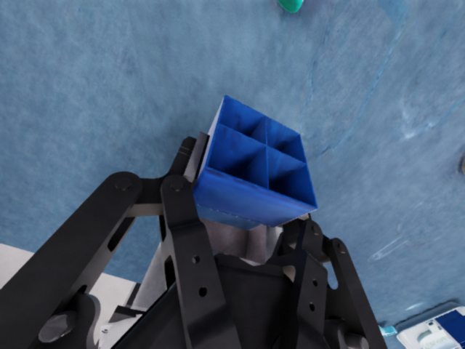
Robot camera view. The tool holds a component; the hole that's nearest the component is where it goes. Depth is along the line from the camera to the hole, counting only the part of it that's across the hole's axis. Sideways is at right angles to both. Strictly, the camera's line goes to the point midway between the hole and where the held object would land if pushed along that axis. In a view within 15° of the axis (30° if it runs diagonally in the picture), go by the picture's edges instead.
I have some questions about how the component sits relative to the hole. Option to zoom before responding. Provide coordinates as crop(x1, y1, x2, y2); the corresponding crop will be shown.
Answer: crop(60, 70, 310, 320)
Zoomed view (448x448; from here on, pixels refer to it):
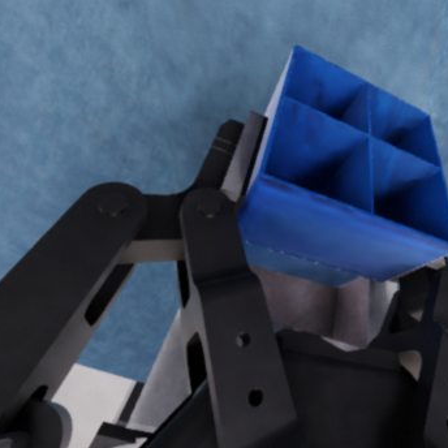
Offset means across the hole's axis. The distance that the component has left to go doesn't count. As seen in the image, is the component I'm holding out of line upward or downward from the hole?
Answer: upward
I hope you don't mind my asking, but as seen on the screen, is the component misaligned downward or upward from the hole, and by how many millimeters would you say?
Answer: Upward, 18.2 mm
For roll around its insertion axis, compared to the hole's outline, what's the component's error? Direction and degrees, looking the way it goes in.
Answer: Counterclockwise 4°
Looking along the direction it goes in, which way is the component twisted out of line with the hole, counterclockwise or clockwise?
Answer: It's twisted 4° counterclockwise out of line.
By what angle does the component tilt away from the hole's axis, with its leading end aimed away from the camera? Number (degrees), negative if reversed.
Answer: 0
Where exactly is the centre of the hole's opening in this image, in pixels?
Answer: (311, 255)
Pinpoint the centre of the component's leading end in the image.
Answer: (298, 215)
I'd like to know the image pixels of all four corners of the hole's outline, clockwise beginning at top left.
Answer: (266, 178), (371, 222), (367, 349), (220, 305)
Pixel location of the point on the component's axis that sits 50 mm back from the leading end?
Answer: (354, 153)
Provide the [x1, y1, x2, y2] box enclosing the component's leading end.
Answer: [218, 148, 351, 291]
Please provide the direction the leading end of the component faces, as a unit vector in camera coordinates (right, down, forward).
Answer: [-0.43, 0.52, 0.74]
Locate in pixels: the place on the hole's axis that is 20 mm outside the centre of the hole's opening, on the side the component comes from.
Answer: (332, 239)
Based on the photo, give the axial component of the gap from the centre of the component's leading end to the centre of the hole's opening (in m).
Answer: 0.0033 m
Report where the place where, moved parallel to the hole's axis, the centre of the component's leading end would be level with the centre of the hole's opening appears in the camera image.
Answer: (295, 218)
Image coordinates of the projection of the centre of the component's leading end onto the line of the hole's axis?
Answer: (314, 253)
